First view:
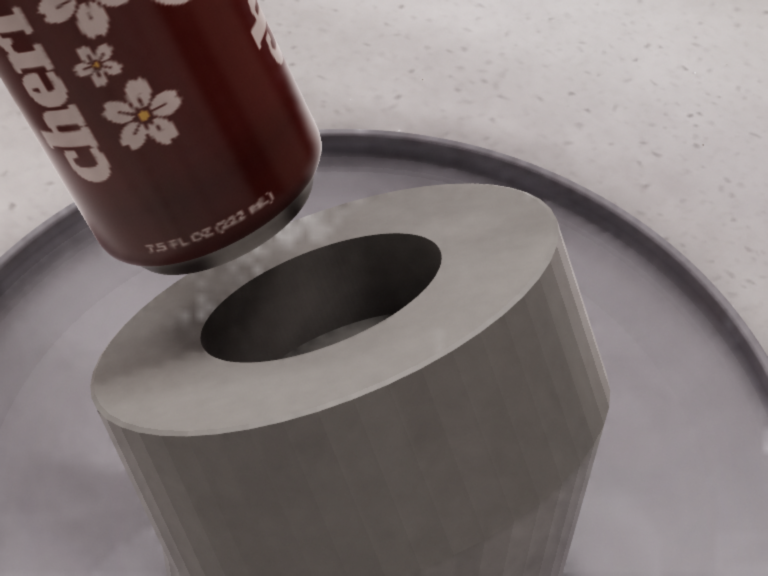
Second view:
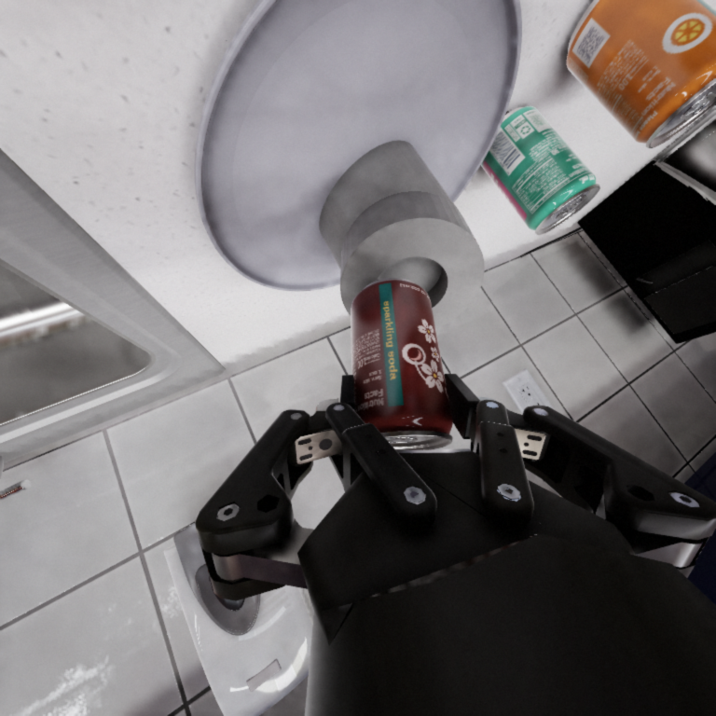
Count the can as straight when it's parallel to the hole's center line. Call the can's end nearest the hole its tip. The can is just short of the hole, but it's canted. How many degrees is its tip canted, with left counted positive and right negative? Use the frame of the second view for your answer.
-3°
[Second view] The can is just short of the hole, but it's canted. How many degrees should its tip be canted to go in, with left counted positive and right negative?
+3°
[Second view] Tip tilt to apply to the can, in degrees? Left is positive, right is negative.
+3°
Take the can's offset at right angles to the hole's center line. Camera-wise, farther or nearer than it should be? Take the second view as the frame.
Nearer
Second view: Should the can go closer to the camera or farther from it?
Farther
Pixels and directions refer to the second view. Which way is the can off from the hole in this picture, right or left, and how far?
Left, 17.1 mm
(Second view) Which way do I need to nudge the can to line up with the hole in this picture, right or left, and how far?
Right, 17.1 mm
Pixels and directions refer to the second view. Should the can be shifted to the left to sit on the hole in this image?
No
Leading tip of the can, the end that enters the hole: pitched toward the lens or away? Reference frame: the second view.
Toward the lens
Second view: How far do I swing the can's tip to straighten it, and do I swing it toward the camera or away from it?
10°, away from the camera
